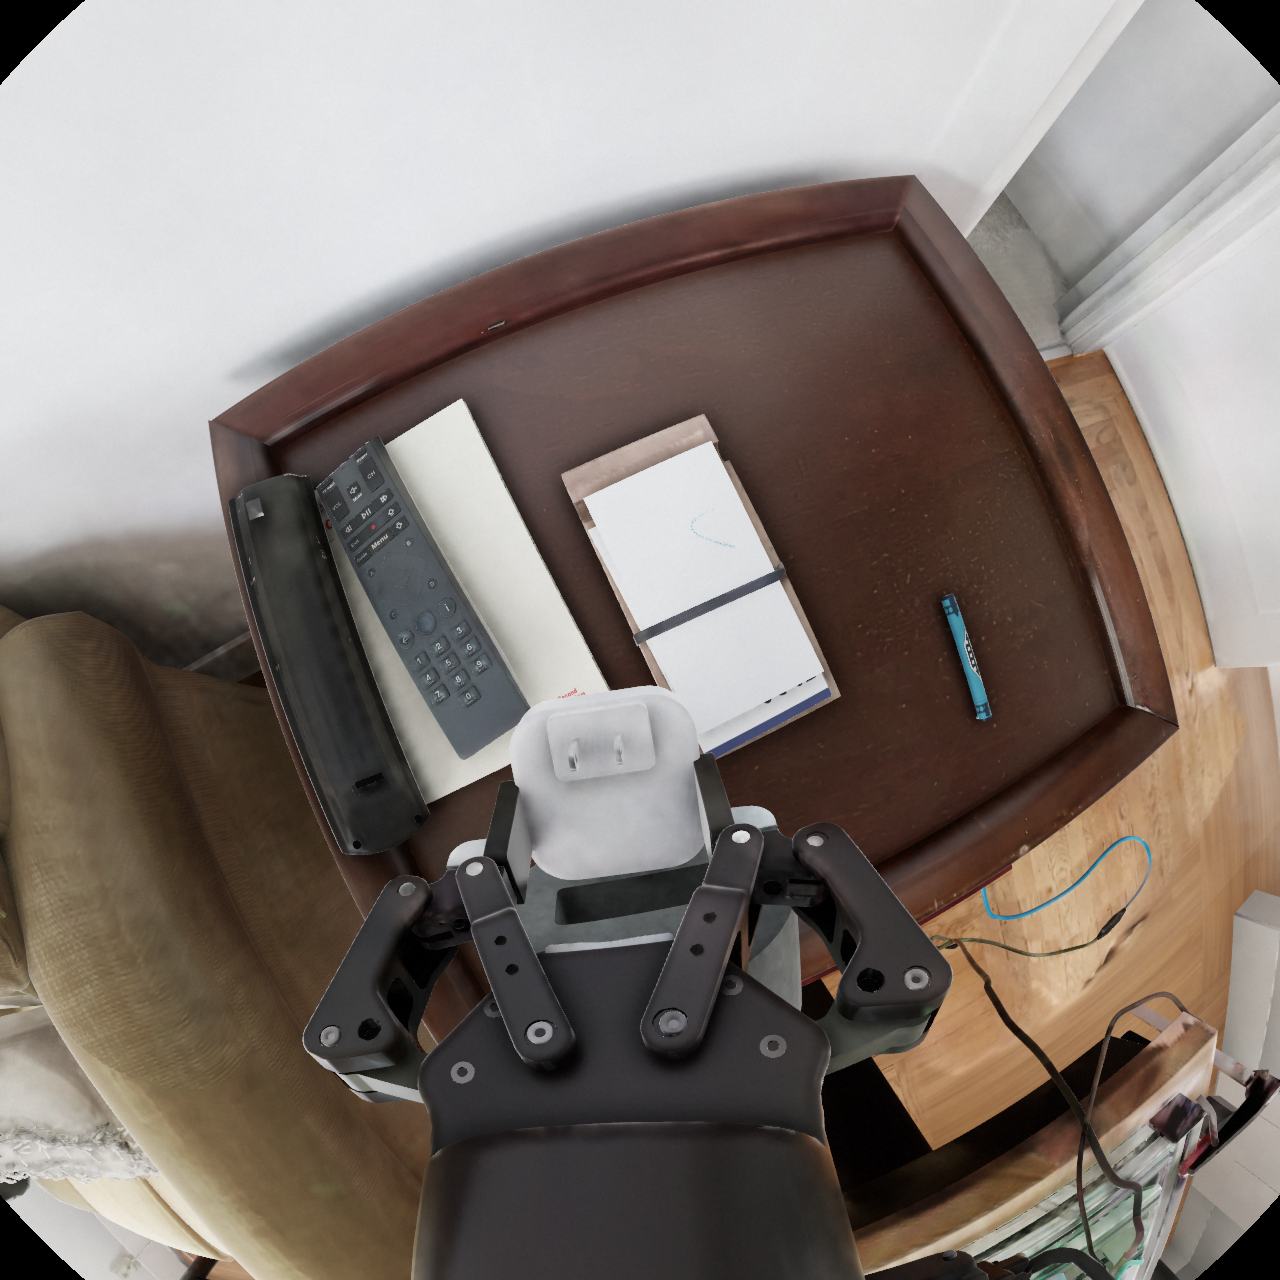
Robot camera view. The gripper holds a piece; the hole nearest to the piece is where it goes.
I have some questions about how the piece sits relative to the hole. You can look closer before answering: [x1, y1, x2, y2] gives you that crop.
[450, 650, 760, 960]
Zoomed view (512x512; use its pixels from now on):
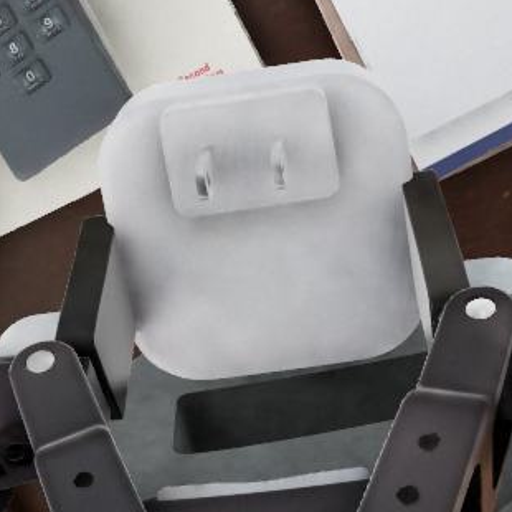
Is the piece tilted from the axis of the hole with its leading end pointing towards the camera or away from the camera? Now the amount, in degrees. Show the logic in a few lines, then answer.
Leading end at (285, 350)
50 mm back along its center line: (247, 126)
If it were straight, that would be at (237, 131)
The difference has a component of 3.7 px away from the camera
At about 1.62 px/mm, that's 3.7 / 1.62 = 2.3 mm
Its rear end leans asin(2.3 / 50) = 3° that way, so its leading end points towards the camera
Final answer: Towards, 3°
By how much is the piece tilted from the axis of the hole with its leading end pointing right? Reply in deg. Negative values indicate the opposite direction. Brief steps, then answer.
Leading end at (285, 350)
50 mm back along its center line: (247, 126)
If it were straight, that would be at (237, 131)
The difference has a component of 11.0 px right
At about 5.18 px/mm, that's 11.0 / 5.18 = 2.1 mm
Its rear end leans asin(2.1 / 50) = 2° that way, so its leading end points left
Final answer: -2
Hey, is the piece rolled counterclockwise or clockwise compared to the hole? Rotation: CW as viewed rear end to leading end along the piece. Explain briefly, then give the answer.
Across its leading end, its midline runs from (183, 361) to (390, 335)
Matched to the hole, that would run from (182, 362) to (389, 334)
So it's rolled about 2° clockwise
Final answer: Clockwise
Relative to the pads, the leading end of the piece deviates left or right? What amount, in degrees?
0°
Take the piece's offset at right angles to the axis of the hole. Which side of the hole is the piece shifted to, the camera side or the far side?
The far side, 3.0 mm.
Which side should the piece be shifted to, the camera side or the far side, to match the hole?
The camera side, 3.0 mm.
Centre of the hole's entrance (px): (316, 402)
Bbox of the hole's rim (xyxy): [170, 346, 470, 456]
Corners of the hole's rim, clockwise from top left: (177, 394), (449, 346), (470, 404), (170, 456)
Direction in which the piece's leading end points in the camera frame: [0.14, 0.98, 0.13]
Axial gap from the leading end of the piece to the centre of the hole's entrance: 13.0 mm
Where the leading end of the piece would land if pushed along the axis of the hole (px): (297, 398)
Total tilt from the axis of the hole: 4°
